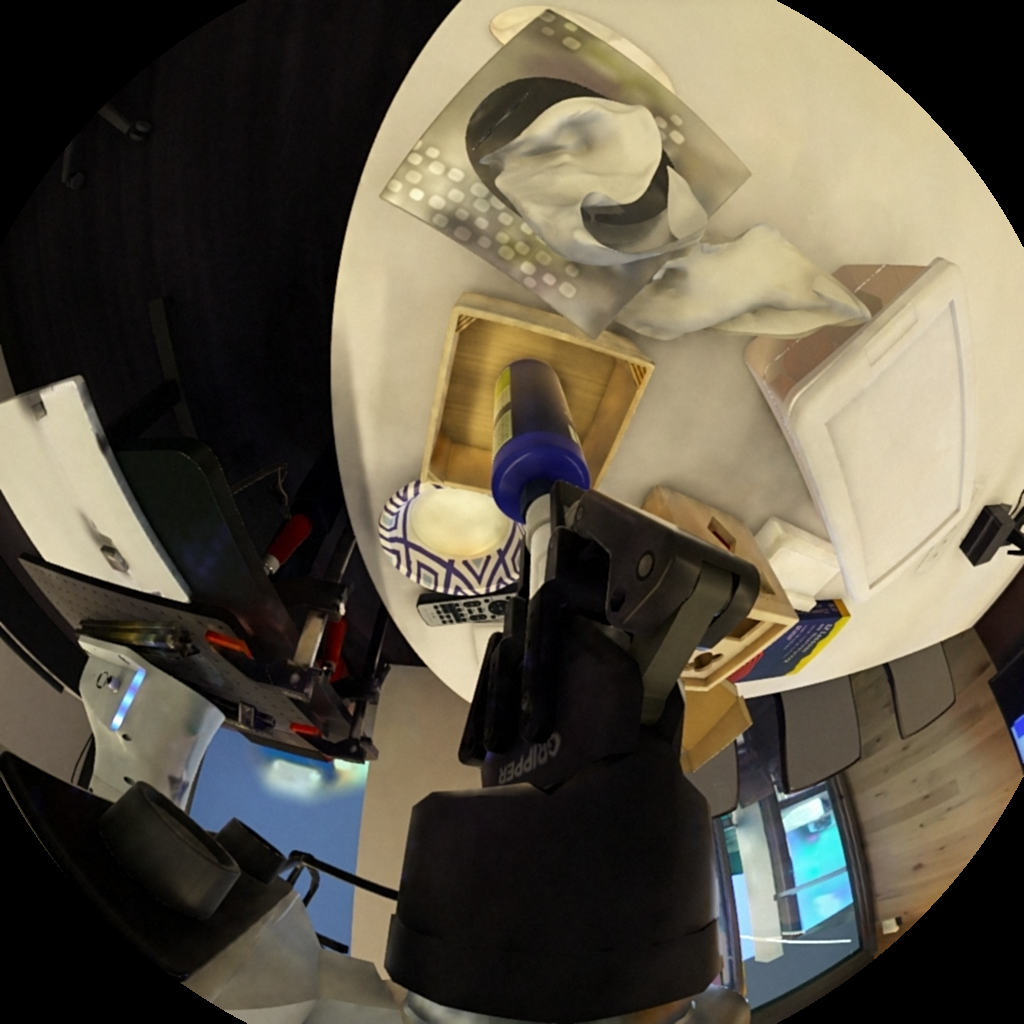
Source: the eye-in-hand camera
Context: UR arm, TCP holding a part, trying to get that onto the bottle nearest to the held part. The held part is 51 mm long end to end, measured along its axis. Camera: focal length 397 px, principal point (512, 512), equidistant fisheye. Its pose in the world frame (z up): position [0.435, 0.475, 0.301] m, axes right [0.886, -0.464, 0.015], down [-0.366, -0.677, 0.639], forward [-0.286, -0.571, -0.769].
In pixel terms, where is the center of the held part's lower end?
(556, 517)
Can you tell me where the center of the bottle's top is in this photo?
(544, 514)
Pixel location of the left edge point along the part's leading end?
(526, 520)
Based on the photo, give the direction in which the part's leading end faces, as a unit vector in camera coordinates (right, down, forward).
[0.06, -0.59, 0.80]
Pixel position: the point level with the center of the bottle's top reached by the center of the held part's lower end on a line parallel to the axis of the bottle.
(555, 512)
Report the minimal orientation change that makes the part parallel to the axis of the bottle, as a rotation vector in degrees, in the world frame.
[5, 2, 0]
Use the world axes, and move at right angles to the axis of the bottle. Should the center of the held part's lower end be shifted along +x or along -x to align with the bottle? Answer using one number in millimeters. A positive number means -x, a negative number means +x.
5.0
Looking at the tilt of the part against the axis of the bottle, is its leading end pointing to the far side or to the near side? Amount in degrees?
4° to the far side
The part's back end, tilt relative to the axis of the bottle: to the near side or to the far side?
near side
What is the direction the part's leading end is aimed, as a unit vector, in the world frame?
[0.04, -0.09, -1.00]
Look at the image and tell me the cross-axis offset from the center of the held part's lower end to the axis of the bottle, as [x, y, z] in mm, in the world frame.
[-5.0, 1.7, 0.0]
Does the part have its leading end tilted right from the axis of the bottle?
yes
